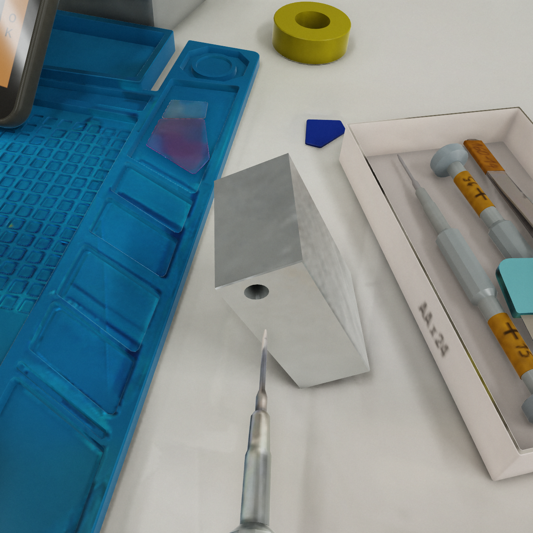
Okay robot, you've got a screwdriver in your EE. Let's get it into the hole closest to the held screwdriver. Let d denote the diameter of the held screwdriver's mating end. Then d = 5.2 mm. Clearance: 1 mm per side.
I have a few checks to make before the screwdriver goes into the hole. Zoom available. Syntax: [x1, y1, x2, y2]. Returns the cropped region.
[170, 250, 360, 440]
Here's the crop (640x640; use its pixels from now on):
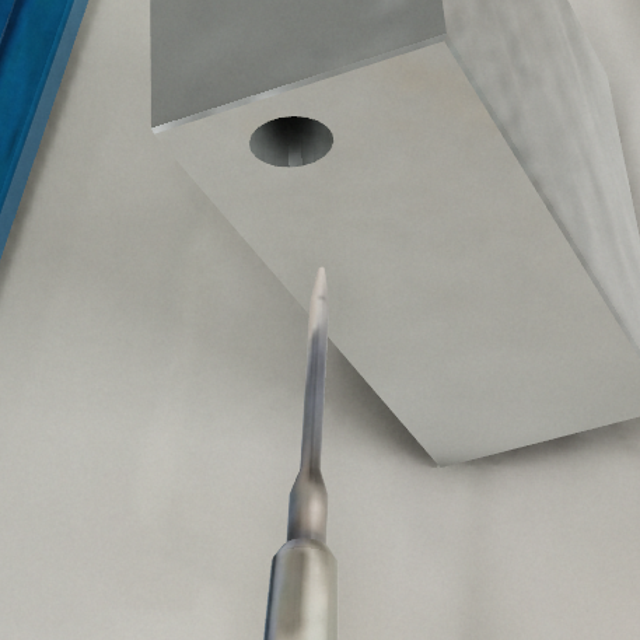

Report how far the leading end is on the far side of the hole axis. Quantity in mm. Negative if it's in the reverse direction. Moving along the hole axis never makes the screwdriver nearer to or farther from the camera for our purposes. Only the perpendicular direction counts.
4

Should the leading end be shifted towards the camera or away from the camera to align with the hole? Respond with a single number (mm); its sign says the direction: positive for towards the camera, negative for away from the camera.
4

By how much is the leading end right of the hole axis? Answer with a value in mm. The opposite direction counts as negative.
2

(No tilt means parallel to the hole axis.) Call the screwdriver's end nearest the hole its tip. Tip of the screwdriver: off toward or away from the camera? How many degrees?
Away, 2.0°

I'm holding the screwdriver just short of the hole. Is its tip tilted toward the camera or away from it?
Away from the camera.

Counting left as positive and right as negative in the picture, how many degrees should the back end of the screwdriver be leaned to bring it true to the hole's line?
-6.1°
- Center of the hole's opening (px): (291, 142)
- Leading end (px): (321, 269)
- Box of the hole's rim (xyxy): [249, 116, 333, 166]
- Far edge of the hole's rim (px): (293, 167)
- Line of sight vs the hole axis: 53.1°

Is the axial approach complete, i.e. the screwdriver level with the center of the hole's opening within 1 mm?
No
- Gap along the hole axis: 10 mm
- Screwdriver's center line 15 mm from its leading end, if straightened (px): (333, 430)
